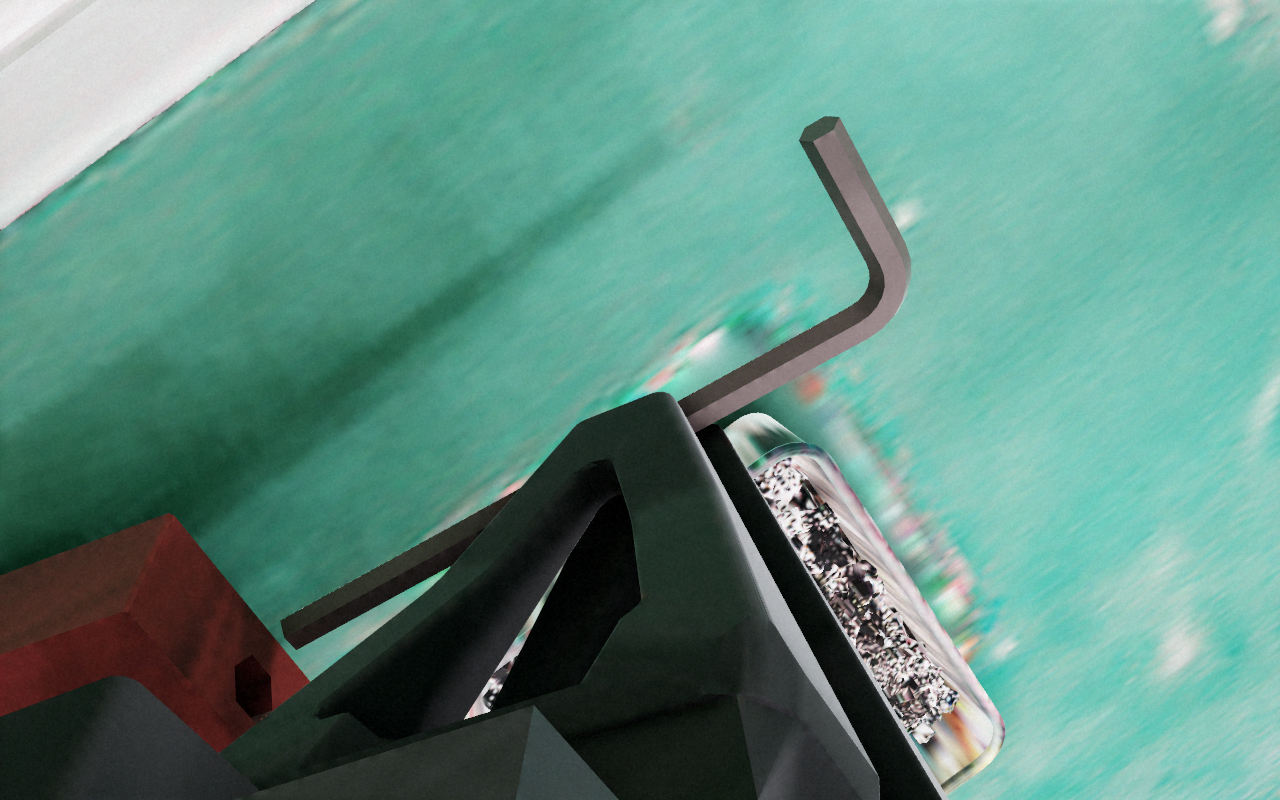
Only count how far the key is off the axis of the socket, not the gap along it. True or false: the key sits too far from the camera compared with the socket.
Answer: True
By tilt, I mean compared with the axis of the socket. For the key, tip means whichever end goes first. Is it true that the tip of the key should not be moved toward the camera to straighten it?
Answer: Yes
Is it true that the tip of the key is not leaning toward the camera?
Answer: No
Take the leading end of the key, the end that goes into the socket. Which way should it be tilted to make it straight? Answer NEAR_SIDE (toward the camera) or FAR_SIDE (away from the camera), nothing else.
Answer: FAR_SIDE
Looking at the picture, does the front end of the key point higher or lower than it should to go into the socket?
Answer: lower
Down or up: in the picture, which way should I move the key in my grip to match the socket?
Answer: down
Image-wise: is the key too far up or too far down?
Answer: Too far up
